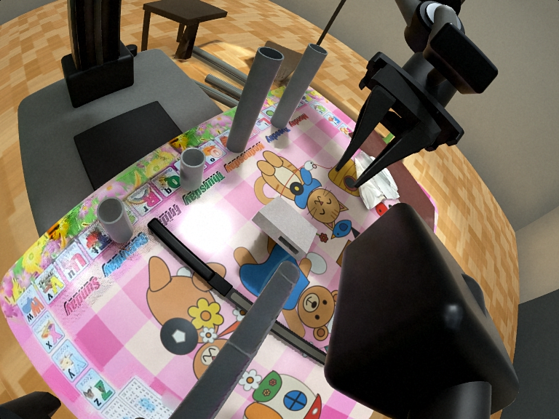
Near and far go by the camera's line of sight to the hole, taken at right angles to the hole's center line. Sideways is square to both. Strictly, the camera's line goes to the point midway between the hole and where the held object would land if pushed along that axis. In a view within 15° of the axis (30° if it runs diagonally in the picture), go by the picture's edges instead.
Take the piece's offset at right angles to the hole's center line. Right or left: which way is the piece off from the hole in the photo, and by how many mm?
Right, 12 mm
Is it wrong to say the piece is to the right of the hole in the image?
No
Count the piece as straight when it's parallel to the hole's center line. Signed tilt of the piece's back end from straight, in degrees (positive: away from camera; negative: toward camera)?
+13.9°
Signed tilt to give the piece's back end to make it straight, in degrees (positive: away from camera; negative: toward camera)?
-13.9°
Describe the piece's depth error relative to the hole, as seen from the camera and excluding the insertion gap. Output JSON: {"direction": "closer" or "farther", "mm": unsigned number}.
{"direction": "farther", "mm": 12}
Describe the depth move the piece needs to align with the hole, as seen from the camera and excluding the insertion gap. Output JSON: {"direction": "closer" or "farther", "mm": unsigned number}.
{"direction": "closer", "mm": 12}
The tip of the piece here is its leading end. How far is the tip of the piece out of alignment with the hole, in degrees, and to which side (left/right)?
1.8 degrees, right
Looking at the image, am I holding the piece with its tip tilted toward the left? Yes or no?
No
